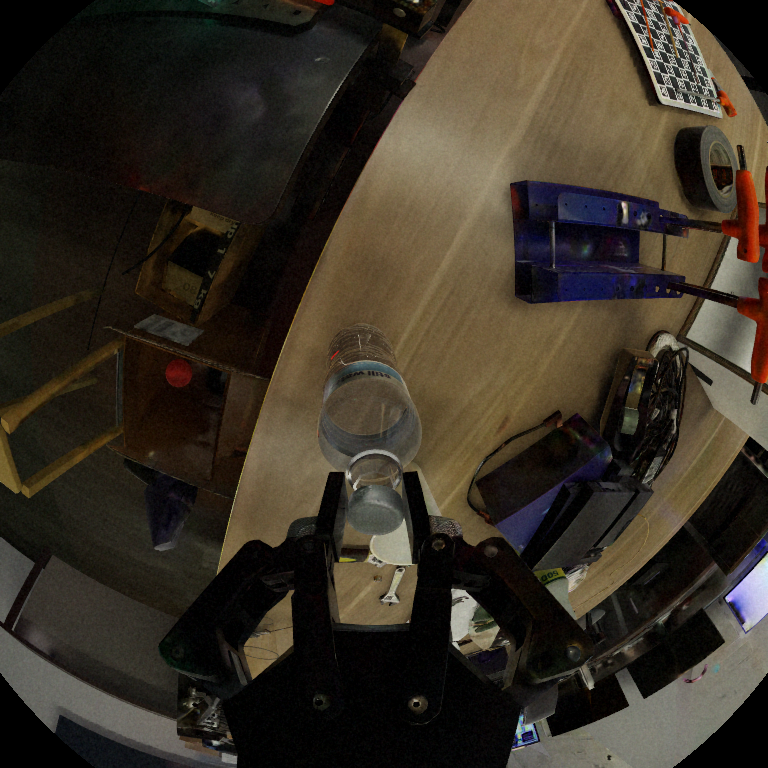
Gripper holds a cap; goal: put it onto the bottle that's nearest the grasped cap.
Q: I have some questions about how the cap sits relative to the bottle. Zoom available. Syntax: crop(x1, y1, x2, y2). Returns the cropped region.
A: crop(320, 450, 420, 550)
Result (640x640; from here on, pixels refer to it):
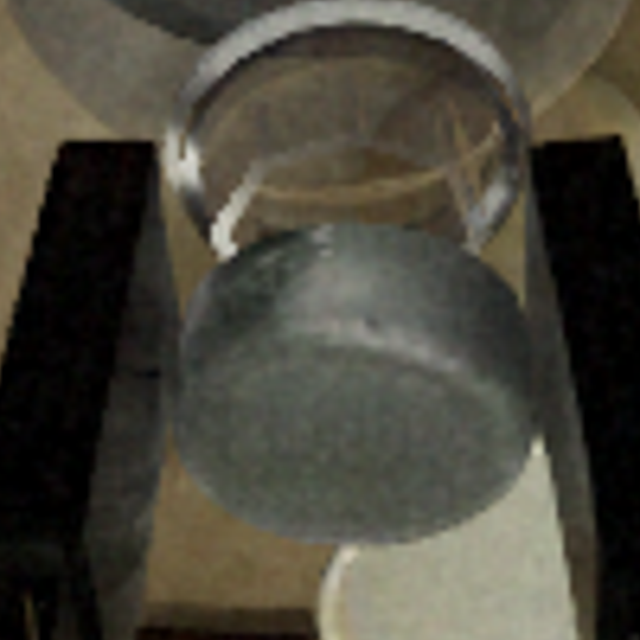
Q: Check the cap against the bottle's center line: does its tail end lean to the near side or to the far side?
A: far side
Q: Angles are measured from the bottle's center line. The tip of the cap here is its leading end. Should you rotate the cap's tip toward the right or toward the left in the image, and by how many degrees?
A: Toward the left, 4°
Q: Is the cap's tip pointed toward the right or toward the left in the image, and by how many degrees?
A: Toward the right, 4°
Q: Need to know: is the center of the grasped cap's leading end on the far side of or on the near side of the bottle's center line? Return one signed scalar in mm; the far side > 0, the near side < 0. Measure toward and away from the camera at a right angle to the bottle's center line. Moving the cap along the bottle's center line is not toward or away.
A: 3
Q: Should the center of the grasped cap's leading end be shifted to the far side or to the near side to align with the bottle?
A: near side
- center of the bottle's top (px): [350, 234]
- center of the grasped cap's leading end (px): [355, 340]
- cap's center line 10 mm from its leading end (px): [356, 446]
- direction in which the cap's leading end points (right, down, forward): [-0.03, -0.49, 0.87]
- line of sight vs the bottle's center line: 44°
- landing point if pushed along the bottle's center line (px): [347, 265]
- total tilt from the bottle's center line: 5°
